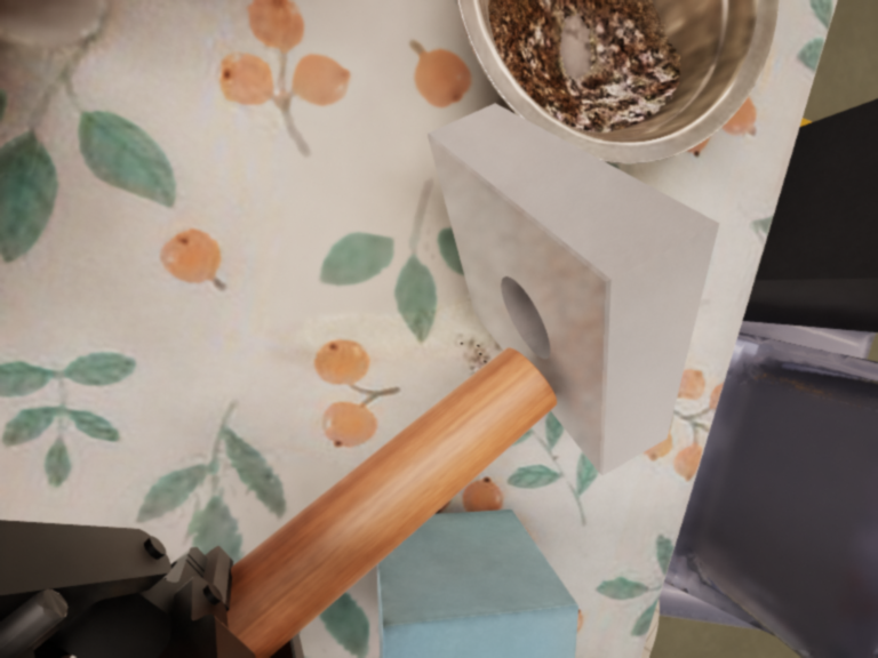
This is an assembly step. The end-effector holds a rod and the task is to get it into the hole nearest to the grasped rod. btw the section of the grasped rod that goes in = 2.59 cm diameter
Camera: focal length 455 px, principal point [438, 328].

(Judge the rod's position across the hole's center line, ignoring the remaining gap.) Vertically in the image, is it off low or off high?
Low
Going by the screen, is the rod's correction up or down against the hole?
The correction is up on the screen.
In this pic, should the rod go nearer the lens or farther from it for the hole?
Nearer
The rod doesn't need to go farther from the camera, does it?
No, it doesn't.
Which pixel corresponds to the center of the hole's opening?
[524, 318]
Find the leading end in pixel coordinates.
[531, 375]
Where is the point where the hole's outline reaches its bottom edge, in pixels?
[547, 358]
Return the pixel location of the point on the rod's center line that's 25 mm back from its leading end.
[474, 422]
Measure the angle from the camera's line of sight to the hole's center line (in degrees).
73
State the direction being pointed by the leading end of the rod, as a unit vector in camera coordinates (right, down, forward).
[0.78, -0.61, 0.15]
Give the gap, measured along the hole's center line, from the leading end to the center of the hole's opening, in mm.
5
